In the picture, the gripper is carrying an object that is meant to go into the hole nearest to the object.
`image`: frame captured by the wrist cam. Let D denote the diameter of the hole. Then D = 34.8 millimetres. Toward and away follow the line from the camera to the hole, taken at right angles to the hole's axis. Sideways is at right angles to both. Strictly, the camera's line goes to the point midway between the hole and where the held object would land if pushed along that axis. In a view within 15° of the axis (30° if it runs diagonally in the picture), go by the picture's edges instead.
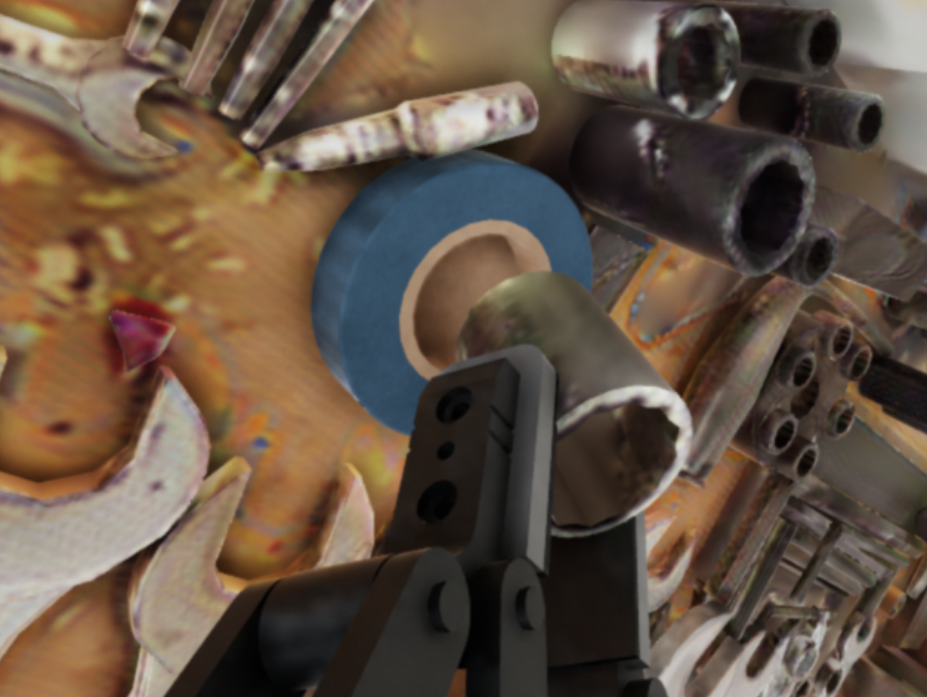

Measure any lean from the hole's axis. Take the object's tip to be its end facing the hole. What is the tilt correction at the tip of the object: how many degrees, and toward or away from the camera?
4° toward the camera

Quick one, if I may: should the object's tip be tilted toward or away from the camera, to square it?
Toward

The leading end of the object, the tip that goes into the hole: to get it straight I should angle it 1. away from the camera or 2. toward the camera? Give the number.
2

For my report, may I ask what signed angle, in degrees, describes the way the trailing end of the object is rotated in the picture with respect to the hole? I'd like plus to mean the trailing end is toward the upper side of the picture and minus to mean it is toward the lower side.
-17°

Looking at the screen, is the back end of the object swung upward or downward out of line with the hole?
downward

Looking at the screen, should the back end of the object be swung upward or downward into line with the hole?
upward
